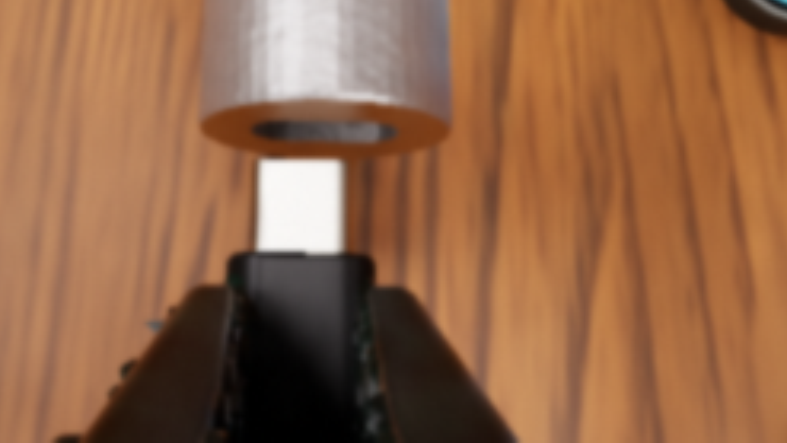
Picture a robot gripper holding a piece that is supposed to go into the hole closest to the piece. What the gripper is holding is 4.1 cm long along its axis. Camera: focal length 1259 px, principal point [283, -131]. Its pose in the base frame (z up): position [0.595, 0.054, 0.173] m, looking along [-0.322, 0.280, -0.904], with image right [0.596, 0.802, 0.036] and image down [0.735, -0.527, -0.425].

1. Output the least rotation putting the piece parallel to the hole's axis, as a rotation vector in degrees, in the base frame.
[-1, -1, 0]
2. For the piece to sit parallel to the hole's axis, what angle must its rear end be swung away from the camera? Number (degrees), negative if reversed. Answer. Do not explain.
-2
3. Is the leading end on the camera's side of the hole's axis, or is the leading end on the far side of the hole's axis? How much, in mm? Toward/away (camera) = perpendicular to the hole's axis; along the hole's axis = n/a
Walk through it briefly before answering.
Leading end at [302, 162], hole at [324, 131]
Gap along the axis ≈ 3.4 mm
Pushed straight in, it lands at [302, 121]
Its miss has a component of 9.5 px towards the camera
Scale that way ≈ 2.84 px/mm
Offset = 9.5 / 2.84 = 3.3 mm
Answer: 3.3 mm to the camera's side
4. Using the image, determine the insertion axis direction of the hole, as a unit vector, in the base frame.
[-0.79, 0.62, 0.00]
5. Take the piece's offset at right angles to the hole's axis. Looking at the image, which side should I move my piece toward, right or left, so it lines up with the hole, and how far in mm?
Right, 1.9 mm
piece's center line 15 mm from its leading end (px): [300, 356]
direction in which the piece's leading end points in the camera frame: [0.02, -0.92, 0.40]
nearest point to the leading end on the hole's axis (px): [324, 170]
